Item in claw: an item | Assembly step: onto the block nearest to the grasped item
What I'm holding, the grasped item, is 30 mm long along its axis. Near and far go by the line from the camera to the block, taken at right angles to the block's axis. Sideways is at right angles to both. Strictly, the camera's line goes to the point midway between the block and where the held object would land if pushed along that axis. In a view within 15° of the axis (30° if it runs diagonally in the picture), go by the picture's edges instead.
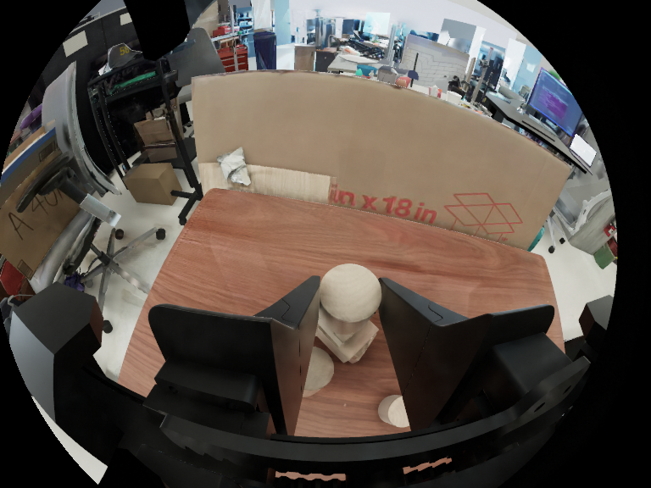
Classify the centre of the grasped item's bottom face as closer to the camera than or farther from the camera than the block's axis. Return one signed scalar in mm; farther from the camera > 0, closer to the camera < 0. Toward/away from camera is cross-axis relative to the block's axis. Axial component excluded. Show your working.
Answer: Leading end at (344,310), block at (343,310)
Gap along the axis ≈ 8.2 mm
Pushed straight on, it lands at (342,314)
Its miss has a component of 4.0 px closer to the camera
Scale that way ≈ 1.54 px/mm
Offset = 4.0 / 1.54 = 2.6 mm
=> -2.6

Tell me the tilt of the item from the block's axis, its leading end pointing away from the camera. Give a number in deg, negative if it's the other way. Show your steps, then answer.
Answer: If it were straight, the item would be seen about 20° from end-on
It's seen about 18° from end-on
Its top leans 20 - 18 = 2° closer to the camera, so its leading end points farther from the camera
=> 2

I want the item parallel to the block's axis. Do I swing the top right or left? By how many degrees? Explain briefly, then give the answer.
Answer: Leading end at (344,310)
30 mm back along its center line: (351,291)
If it were straight, that would be at (353,290)
The difference has a component of 1.9 px left
At about 2.19 px/mm, that's 1.9 / 2.19 = 0.9 mm
Its top leans asin(0.9 / 30) = 2° that way, so its leading end points right
=> 2° right
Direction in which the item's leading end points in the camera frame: [-0.03, 0.55, 0.83]
